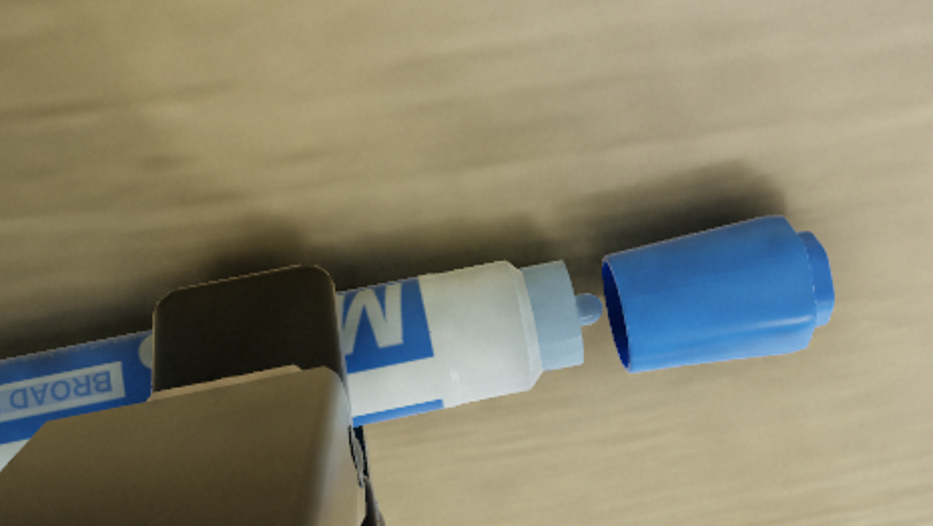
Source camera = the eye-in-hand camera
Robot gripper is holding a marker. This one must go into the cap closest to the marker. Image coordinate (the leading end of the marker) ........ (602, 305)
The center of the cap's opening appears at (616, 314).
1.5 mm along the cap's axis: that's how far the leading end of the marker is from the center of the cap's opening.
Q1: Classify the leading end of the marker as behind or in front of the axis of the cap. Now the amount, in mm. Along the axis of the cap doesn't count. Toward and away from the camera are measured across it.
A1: 0.0 mm

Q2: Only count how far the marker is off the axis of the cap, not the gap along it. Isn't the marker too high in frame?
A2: Yes

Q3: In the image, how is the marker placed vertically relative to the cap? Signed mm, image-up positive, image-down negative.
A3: +1.5 mm
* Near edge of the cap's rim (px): (624, 313)
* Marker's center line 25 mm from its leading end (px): (412, 343)
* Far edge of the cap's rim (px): (608, 316)
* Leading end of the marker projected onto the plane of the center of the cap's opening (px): (613, 303)
